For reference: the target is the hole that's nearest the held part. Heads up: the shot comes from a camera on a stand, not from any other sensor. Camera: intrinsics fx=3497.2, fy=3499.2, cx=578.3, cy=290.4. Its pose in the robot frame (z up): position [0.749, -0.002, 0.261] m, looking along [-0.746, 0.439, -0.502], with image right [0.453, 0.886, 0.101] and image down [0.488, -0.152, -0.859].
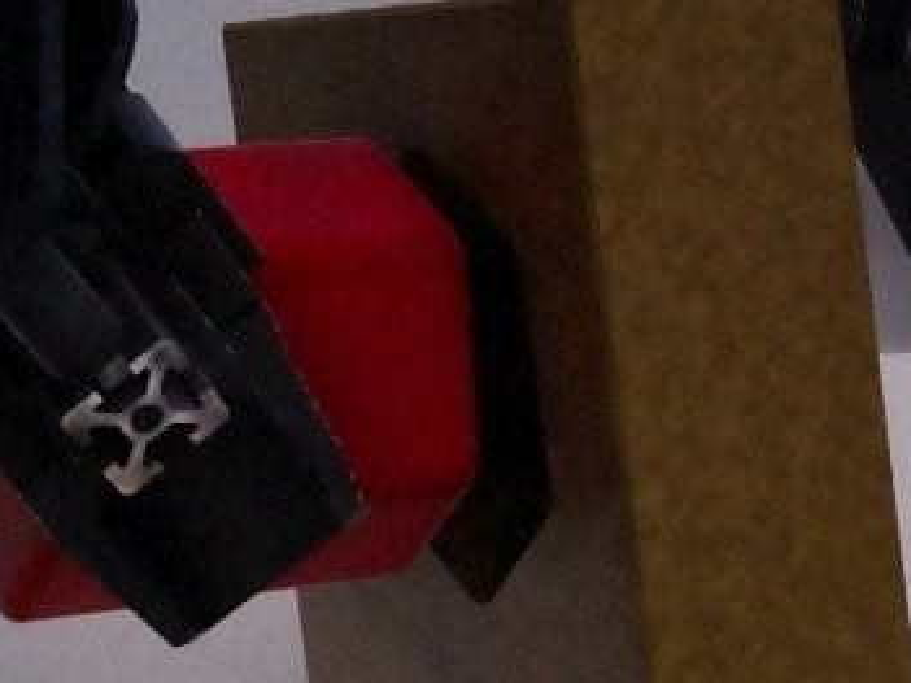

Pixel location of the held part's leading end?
(393,354)
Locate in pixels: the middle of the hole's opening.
(447,375)
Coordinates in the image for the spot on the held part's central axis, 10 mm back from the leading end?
(300,363)
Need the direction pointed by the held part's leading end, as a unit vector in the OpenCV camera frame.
[0.88, -0.08, 0.47]
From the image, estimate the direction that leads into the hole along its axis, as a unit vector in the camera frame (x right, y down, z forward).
[0.89, -0.15, 0.44]
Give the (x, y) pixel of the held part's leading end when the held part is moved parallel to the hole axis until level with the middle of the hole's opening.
(445,345)
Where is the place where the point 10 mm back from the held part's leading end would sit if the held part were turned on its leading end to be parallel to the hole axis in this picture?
(299,370)
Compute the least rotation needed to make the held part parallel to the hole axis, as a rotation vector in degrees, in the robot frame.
[5, 0, 1]
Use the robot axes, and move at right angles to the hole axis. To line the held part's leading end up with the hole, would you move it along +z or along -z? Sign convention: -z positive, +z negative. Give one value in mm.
3.0
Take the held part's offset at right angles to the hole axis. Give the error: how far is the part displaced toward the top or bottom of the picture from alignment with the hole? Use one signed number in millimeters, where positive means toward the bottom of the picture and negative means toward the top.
-3.0 mm
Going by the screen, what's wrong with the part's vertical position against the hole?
It's high
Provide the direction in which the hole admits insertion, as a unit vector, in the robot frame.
[0.00, 1.00, 0.00]
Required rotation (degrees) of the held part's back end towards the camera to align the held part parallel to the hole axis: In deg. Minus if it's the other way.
-2
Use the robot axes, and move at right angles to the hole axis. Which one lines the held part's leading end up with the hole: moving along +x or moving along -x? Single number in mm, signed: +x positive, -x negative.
0.9
